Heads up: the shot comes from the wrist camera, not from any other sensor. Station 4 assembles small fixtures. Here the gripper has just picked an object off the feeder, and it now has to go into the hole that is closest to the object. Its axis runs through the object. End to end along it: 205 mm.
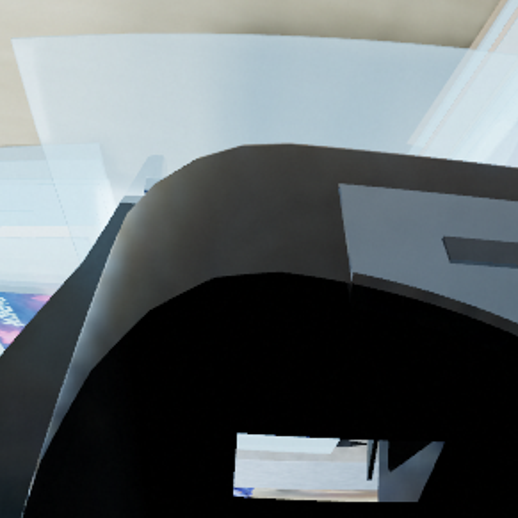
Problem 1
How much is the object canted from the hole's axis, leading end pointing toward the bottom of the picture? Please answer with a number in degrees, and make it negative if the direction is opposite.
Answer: 0
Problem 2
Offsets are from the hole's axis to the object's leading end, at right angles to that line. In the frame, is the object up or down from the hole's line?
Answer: It's down from the line in the frame.
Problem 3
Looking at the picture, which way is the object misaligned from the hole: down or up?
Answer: Down
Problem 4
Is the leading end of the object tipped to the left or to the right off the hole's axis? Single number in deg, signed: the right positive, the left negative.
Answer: -4
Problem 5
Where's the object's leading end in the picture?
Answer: (239,449)
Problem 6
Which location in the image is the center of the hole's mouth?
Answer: (285,442)
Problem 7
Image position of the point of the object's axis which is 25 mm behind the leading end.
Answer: (241,431)
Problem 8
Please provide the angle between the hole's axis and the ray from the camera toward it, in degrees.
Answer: 16
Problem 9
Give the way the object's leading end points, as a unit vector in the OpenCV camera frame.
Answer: [-0.09, 0.53, 0.84]
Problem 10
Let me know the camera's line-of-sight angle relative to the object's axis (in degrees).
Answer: 15
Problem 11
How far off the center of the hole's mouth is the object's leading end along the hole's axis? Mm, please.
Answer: Can't tell exactly at this size: about 8 to 39 mm. A closer look would help.
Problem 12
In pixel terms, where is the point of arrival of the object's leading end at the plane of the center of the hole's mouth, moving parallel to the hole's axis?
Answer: (242,465)
